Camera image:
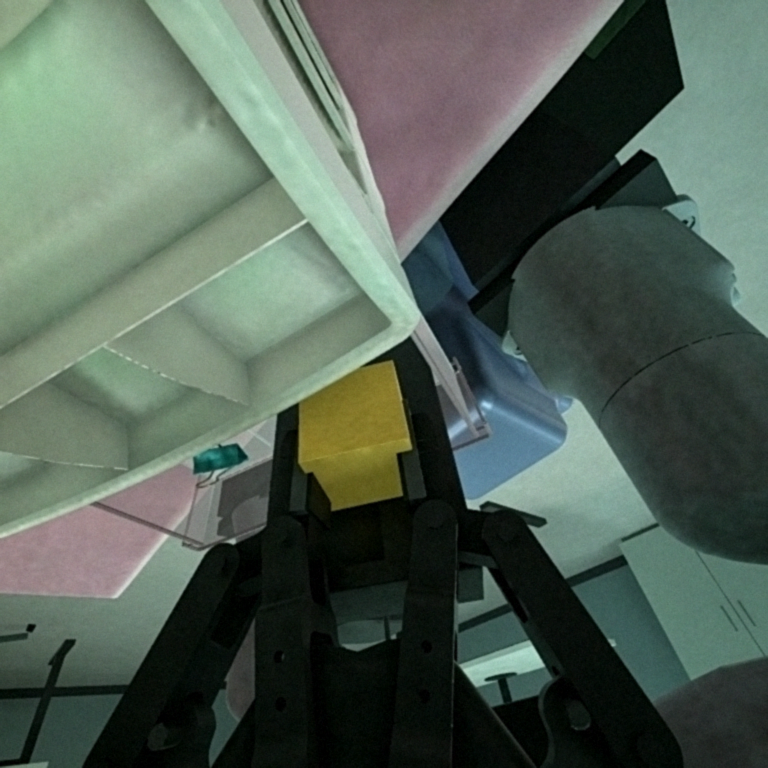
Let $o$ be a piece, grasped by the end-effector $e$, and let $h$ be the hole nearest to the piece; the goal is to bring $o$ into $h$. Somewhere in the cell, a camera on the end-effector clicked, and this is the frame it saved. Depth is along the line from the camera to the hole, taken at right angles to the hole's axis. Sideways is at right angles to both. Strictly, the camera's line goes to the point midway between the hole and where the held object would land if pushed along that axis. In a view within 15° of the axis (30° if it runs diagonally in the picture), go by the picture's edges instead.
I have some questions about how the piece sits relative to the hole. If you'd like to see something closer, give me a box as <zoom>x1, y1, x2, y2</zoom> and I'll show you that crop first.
<zoom>210, 360, 520, 670</zoom>
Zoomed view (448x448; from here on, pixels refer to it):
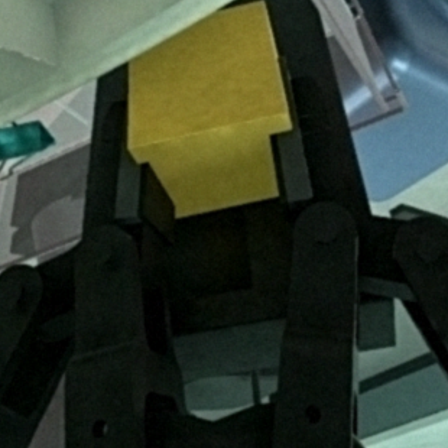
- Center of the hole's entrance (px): (175, 227)
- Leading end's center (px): (233, 146)
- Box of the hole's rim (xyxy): [102, 152, 252, 314]
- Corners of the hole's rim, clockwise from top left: (111, 177), (238, 152), (252, 287), (102, 314)
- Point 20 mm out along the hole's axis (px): (151, 191)
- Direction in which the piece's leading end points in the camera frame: [0.19, 0.65, 0.73]
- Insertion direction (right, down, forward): [0.19, 0.66, 0.73]
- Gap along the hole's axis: 3 mm
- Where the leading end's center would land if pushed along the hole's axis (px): (235, 151)
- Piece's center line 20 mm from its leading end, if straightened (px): (216, 105)

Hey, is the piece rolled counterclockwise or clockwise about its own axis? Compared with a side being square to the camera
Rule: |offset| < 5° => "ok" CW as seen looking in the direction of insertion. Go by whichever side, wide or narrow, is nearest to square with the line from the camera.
Clockwise

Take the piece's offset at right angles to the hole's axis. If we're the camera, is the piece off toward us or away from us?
away from us

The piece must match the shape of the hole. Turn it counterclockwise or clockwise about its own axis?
Clockwise

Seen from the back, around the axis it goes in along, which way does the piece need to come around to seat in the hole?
Clockwise

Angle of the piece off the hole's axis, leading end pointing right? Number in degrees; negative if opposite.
0

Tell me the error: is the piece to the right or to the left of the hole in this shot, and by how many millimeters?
To the right, 23 millimeters

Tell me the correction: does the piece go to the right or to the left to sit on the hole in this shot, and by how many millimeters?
To the left, 23 millimeters

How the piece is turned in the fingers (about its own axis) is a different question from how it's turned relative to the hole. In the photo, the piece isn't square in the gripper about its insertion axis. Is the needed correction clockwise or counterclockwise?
Clockwise
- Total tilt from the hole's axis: 0°
